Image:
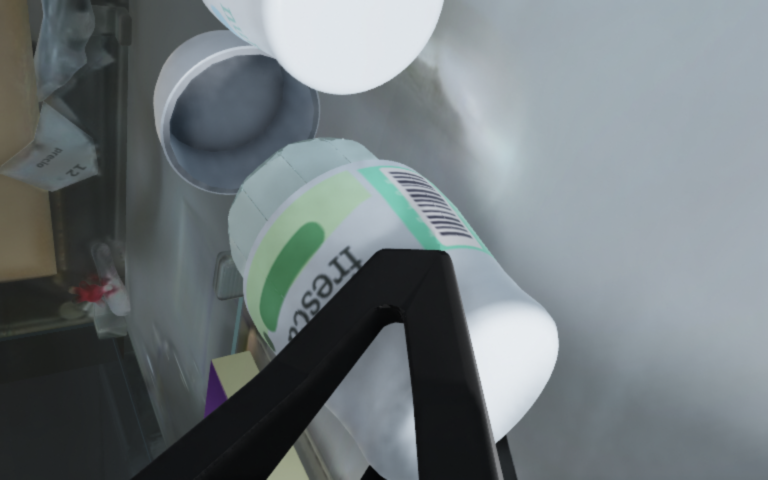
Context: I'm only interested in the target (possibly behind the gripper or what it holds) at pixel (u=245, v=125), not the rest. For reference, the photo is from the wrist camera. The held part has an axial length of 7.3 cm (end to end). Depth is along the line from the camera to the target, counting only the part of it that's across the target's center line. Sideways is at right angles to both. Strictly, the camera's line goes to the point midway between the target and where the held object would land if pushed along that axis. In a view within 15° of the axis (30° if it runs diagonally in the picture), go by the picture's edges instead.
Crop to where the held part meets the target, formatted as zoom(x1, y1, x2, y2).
zoom(70, 10, 490, 430)
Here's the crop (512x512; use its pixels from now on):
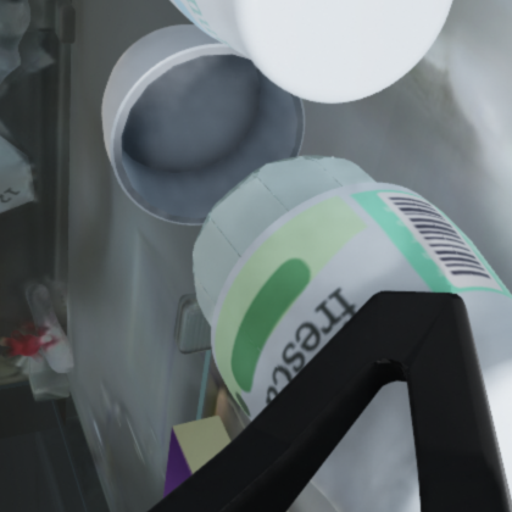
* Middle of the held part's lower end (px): [290, 246]
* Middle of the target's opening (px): [213, 141]
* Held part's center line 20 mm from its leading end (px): [334, 297]
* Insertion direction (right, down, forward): [-0.48, -0.59, 0.65]
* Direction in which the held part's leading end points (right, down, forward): [-0.53, -0.55, 0.65]
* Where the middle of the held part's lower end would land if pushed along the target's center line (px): [209, 134]
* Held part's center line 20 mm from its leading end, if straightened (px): [330, 302]
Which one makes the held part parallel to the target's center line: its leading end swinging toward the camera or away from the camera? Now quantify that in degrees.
Toward, 1 degree
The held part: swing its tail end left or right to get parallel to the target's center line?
Left
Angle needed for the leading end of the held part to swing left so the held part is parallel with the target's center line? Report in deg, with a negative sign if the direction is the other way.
-4
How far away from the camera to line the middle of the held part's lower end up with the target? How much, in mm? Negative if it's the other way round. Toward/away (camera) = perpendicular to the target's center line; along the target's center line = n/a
2.4
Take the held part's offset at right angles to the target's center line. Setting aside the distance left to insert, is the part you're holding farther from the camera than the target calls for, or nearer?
Nearer
